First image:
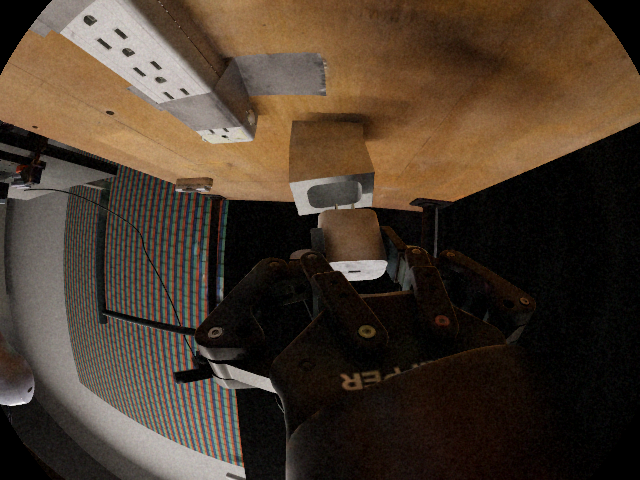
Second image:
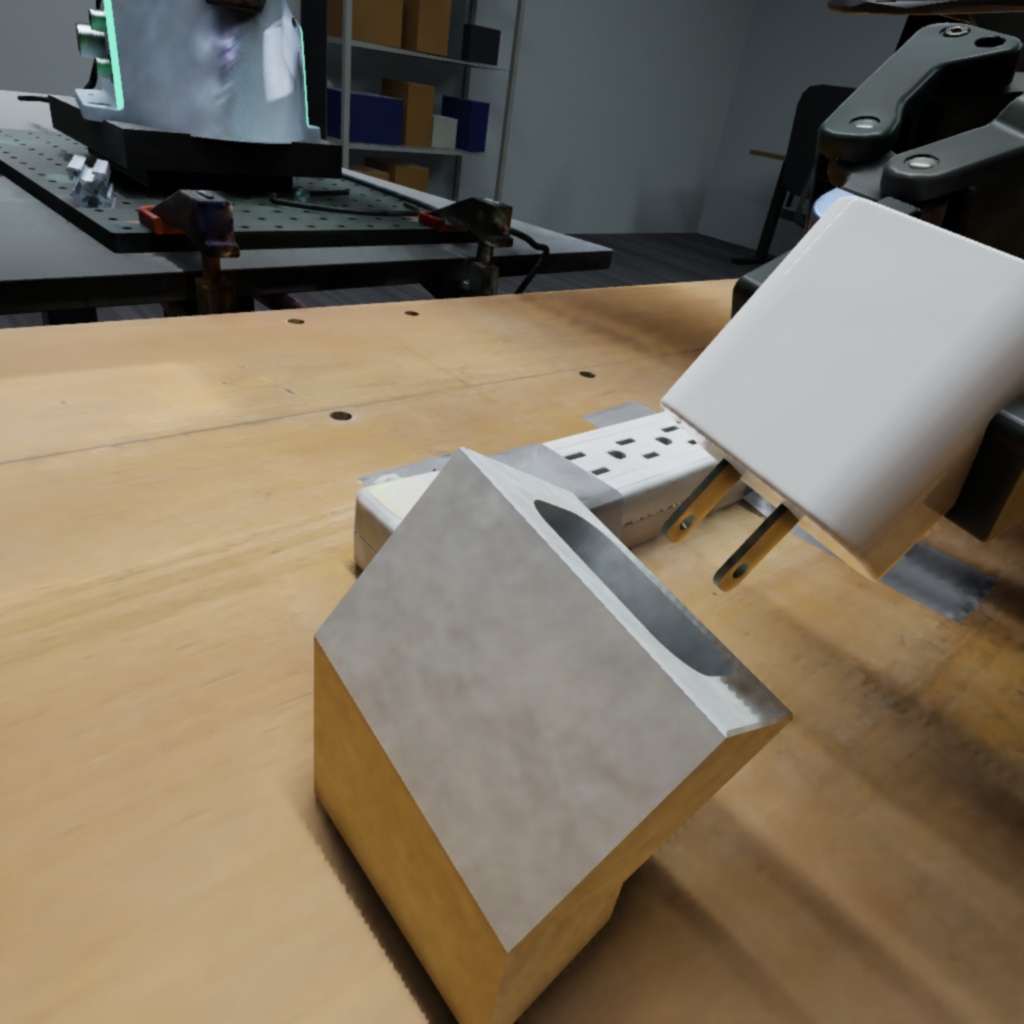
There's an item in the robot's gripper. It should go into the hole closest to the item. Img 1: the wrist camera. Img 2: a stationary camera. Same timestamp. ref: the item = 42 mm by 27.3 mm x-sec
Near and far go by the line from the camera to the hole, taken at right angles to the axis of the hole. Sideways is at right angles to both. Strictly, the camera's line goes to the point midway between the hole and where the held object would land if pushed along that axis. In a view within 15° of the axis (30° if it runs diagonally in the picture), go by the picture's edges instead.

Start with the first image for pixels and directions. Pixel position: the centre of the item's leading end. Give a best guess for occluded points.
(344, 205)
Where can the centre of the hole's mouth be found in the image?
(335, 195)
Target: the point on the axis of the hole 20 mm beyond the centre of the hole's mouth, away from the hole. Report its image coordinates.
(338, 215)
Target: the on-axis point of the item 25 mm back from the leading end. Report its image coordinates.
(348, 230)
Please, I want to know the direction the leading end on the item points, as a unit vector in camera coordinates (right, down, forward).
[-0.06, -0.81, 0.58]
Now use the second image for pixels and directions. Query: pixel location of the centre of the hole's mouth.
(631, 583)
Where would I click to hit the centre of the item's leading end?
(692, 562)
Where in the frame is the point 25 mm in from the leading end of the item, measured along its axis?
(800, 446)
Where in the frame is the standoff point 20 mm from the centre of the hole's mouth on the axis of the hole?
(709, 496)
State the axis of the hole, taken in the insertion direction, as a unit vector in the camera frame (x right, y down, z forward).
[-0.61, 0.75, 0.24]
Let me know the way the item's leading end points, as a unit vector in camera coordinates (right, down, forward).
[-0.64, 0.75, 0.18]
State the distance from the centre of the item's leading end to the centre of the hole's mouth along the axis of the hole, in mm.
10.1
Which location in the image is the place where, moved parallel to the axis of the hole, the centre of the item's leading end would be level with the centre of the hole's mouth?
(651, 606)
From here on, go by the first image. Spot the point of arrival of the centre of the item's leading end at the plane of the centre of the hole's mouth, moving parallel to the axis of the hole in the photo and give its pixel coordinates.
(342, 195)
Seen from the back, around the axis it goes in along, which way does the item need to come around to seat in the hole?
Counterclockwise
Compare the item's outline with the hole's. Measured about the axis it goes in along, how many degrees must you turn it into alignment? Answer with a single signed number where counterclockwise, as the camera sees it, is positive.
+8.3 degrees
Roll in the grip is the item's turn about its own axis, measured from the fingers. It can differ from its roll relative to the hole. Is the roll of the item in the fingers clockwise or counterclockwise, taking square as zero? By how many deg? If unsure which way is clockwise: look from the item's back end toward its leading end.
0.0°
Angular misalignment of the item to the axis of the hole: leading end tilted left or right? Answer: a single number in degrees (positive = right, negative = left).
0.4
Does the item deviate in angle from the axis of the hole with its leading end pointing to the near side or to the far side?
far side
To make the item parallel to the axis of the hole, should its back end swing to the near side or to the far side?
far side
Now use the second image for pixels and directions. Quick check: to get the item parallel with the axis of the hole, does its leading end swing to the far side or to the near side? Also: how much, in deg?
3.8° to the far side
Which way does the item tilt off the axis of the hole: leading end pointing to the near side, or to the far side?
near side
